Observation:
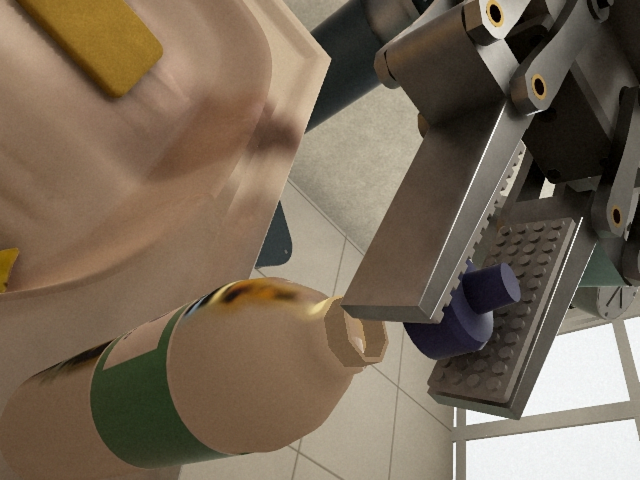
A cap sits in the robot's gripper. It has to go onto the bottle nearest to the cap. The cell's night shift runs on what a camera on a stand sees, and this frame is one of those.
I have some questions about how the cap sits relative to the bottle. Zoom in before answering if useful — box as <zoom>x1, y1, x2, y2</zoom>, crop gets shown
<zoom>270, 150, 560, 440</zoom>
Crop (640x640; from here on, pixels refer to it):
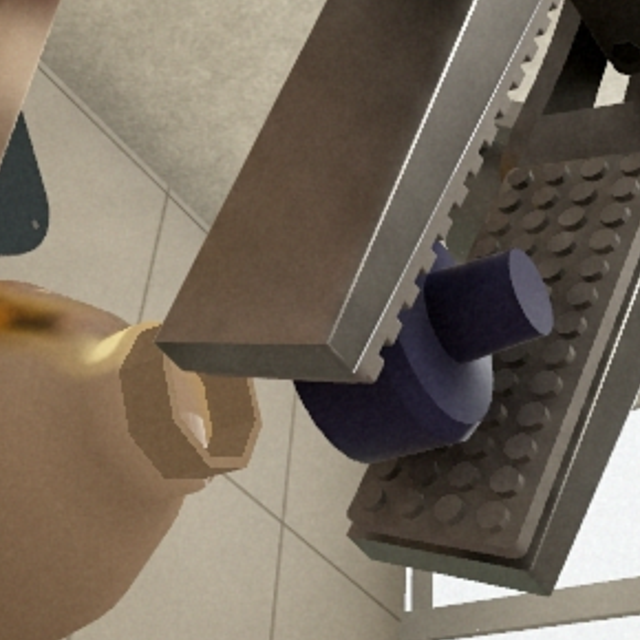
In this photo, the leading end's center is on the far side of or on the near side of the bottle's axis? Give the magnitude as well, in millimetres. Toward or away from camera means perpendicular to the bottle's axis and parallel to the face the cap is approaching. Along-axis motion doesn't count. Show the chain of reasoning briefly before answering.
Leading end at [342, 350], bottle at [214, 391]
Gap along the axis ≈ 19.5 mm
Pushed straight on, it lands at [203, 394]
Its miss has a component of 10.7 px to the near side
Scale that way ≈ 4.63 px/mm
Offset = 10.7 / 4.63 = 2.3 mm
So: 2.3 mm to the near side
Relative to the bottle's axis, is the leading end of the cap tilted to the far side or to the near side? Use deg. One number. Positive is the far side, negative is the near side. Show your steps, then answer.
If it were straight, the cap would be seen about 63° from end-on
It's seen about 62° from end-on
Its back end leans 63 - 62 = 1° to the near side, so its leading end points to the far side
So: 1
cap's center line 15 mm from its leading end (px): [466, 311]
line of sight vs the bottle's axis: 56°
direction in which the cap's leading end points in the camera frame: [-0.73, 0.35, 0.59]
